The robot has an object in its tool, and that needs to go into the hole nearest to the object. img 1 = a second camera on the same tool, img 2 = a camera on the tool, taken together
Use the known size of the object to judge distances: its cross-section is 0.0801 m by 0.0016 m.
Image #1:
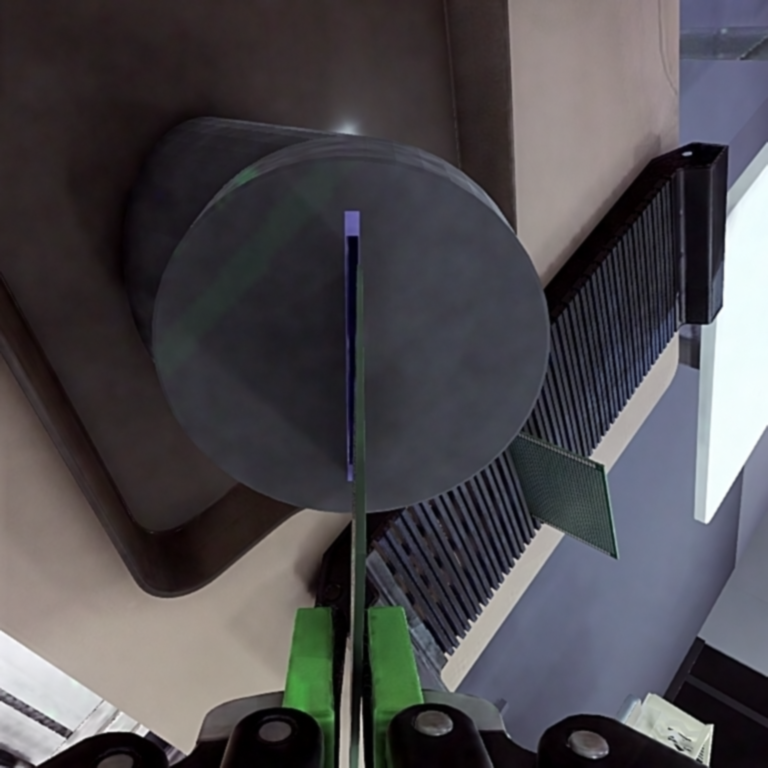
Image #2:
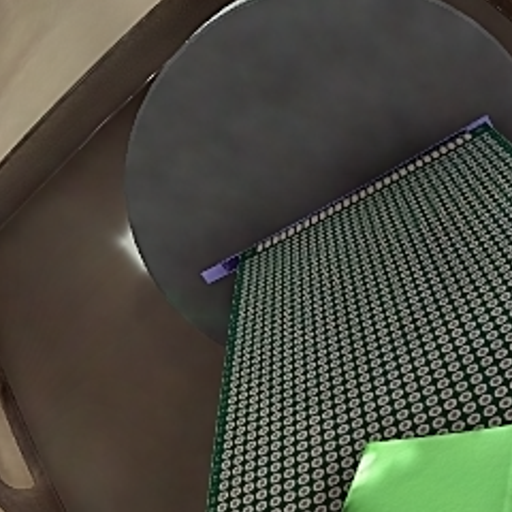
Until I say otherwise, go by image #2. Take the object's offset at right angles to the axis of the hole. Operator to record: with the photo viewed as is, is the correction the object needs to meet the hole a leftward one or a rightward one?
Leftward
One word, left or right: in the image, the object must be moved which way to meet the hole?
left
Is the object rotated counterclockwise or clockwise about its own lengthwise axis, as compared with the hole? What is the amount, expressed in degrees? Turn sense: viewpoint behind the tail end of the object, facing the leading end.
Clockwise, 1°
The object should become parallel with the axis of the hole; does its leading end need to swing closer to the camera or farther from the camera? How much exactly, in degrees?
Closer, 1°
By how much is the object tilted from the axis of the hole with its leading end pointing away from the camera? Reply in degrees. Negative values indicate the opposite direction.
1
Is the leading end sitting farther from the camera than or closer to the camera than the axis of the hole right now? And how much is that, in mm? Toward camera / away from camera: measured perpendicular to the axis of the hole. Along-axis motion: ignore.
Closer, 3 mm
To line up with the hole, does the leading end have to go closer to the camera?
No
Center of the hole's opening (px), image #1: (352, 360)
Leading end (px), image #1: (356, 381)
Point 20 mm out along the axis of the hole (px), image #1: (352, 391)
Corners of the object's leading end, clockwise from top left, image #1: (357, 264), (362, 264), (356, 479), (352, 479)
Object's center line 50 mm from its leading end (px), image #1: (356, 476)
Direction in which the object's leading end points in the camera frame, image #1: [-0.03, -0.50, 0.87]
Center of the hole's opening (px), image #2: (343, 204)
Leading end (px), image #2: (362, 191)
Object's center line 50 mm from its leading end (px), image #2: (389, 282)
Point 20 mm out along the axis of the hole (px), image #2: (349, 236)
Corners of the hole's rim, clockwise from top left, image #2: (220, 264), (465, 128), (471, 138), (227, 273)
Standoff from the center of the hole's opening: 2 mm
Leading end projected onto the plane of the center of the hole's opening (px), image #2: (362, 189)
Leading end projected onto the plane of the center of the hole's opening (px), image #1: (356, 379)
